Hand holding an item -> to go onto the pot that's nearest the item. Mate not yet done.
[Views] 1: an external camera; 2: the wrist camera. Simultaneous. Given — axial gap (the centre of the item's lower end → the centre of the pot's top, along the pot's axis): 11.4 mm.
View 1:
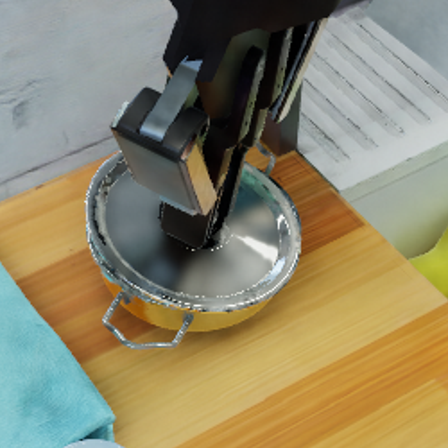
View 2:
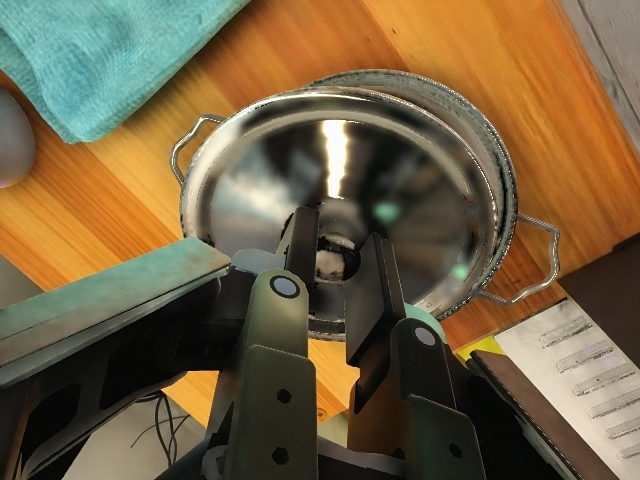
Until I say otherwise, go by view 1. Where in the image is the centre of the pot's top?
(193, 225)
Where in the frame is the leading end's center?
(192, 225)
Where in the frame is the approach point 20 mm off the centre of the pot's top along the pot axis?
(195, 194)
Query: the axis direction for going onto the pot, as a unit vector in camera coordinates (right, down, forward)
[0.01, 0.61, 0.79]
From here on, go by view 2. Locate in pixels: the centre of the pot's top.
(368, 223)
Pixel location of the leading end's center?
(334, 237)
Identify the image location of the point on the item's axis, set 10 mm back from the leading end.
(332, 257)
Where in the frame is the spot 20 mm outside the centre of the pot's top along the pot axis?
(369, 249)
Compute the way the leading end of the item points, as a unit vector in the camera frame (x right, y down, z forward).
[0.10, -0.63, 0.77]
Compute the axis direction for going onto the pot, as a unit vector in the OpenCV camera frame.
[0.08, -0.43, 0.90]
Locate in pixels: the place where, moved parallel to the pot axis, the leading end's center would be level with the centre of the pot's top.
(336, 223)
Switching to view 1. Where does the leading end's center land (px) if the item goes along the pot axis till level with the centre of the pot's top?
(191, 243)
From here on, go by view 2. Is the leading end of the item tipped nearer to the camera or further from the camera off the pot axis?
Nearer
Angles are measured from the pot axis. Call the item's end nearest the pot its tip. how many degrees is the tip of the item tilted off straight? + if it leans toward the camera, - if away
+13°
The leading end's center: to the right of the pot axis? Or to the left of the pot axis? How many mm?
Left, 11 mm
